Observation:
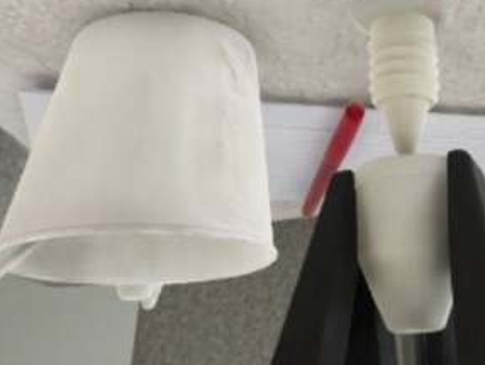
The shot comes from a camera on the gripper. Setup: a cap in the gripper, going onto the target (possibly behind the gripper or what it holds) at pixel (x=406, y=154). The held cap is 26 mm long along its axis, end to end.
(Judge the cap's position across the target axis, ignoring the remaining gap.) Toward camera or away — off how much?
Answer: 2 mm toward the camera.
